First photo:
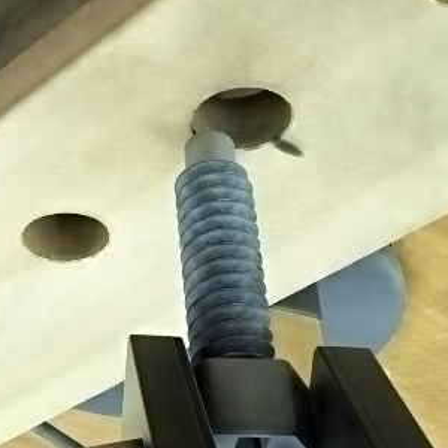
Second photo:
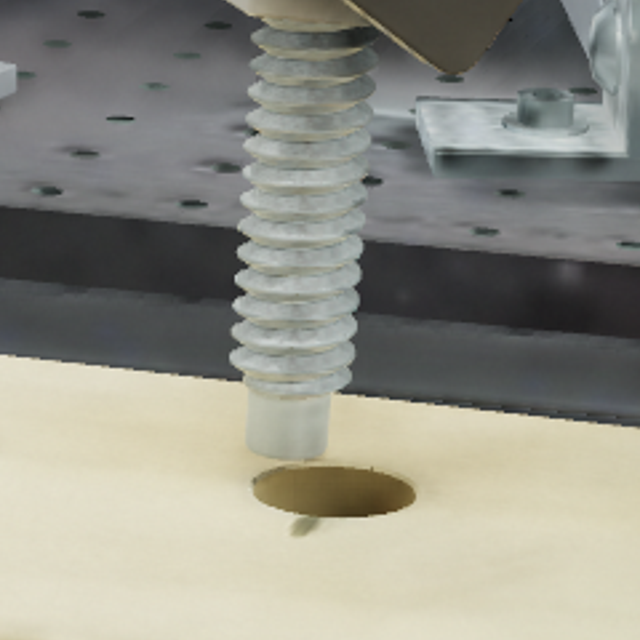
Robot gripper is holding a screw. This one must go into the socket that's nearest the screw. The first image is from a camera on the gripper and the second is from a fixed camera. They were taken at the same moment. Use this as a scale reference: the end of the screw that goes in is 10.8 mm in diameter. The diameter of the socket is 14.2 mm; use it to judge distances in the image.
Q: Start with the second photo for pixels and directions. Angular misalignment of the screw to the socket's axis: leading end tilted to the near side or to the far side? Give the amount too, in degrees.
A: 1 degree to the near side

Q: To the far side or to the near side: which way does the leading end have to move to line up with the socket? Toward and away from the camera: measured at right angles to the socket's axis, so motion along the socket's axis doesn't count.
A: Near side

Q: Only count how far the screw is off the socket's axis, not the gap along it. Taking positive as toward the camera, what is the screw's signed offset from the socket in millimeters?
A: -3 mm

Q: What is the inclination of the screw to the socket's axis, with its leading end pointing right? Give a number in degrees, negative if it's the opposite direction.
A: -2

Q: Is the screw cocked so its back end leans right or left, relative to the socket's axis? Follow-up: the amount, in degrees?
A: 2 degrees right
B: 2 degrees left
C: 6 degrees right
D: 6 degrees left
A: A
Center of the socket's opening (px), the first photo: [242, 120]
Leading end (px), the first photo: [208, 144]
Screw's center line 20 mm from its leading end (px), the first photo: [221, 256]
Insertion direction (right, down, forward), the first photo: [0.00, -0.80, 0.60]
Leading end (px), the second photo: [285, 450]
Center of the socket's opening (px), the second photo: [334, 490]
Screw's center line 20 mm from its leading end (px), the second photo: [301, 233]
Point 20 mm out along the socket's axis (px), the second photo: [343, 273]
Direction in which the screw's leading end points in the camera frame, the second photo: [-0.09, 0.95, 0.29]
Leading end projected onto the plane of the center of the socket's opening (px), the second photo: [284, 476]
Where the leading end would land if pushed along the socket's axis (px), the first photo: [207, 131]
